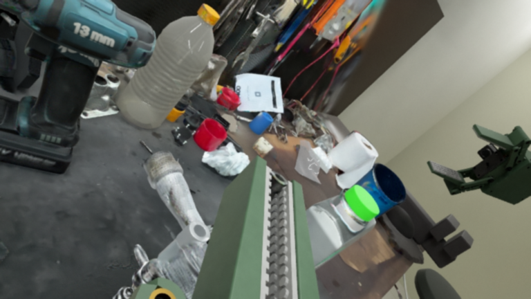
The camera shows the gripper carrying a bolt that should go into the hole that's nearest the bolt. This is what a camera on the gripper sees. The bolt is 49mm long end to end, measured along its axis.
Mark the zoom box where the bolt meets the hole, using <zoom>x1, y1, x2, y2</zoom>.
<zoom>150, 199, 250, 299</zoom>
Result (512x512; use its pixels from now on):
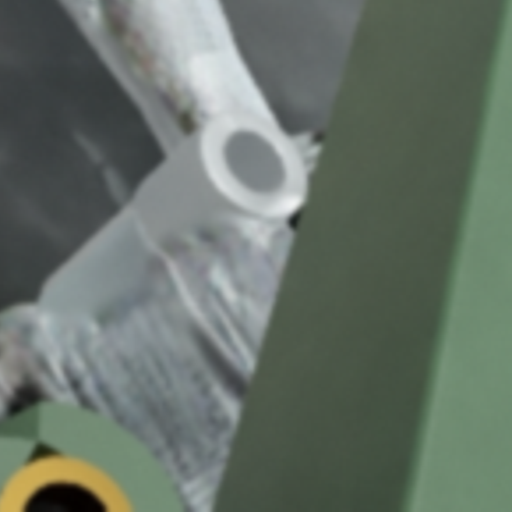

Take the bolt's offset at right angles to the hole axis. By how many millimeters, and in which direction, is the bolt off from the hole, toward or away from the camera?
2.9 mm toward the camera

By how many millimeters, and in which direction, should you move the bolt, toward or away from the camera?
2.9 mm away from the camera
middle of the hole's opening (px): x=255, y=160
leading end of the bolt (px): x=310, y=234
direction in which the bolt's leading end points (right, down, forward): [-0.63, 0.66, 0.42]
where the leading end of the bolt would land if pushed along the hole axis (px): x=300, y=243
